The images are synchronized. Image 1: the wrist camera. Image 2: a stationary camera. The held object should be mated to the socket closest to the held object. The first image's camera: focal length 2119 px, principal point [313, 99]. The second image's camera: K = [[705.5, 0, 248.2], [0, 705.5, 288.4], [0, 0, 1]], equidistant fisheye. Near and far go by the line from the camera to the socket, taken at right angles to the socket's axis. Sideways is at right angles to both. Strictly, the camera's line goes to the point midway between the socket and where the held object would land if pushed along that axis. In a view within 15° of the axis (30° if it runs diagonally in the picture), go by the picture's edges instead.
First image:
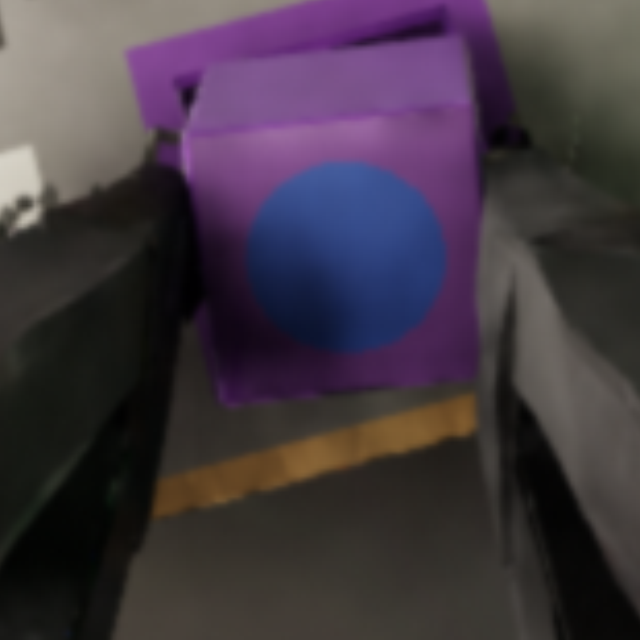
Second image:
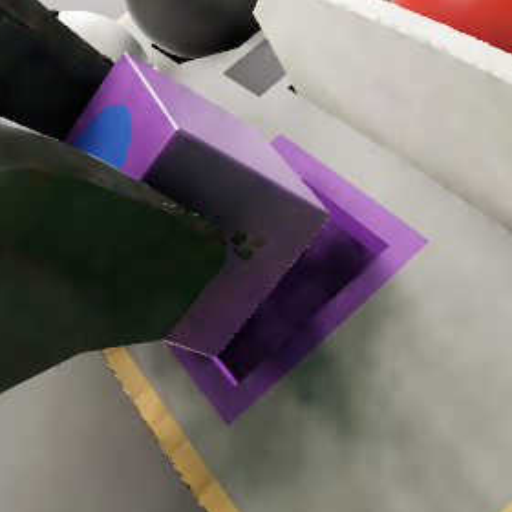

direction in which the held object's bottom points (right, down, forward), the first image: [0.03, -0.25, 0.97]
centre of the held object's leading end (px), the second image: [238, 238]
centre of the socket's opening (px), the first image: [345, 178]
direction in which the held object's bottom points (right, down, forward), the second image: [0.71, 0.30, 0.63]
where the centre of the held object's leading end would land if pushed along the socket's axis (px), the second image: [257, 263]
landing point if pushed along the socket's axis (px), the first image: [350, 179]
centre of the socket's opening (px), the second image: [256, 261]

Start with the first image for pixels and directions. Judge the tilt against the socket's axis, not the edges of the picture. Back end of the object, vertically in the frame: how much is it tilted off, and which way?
22°, down

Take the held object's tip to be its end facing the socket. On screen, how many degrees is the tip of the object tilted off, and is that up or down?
22°, up
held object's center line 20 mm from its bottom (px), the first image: [346, 249]
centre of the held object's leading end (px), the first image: [350, 173]

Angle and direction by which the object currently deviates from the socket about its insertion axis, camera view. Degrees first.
7° clockwise

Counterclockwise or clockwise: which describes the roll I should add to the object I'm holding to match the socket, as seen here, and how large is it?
Counterclockwise, 7°.

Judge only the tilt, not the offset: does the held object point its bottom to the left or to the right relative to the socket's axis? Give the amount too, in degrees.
right, 1°
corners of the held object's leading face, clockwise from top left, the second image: [258, 129], [335, 217], [216, 361], [164, 255]
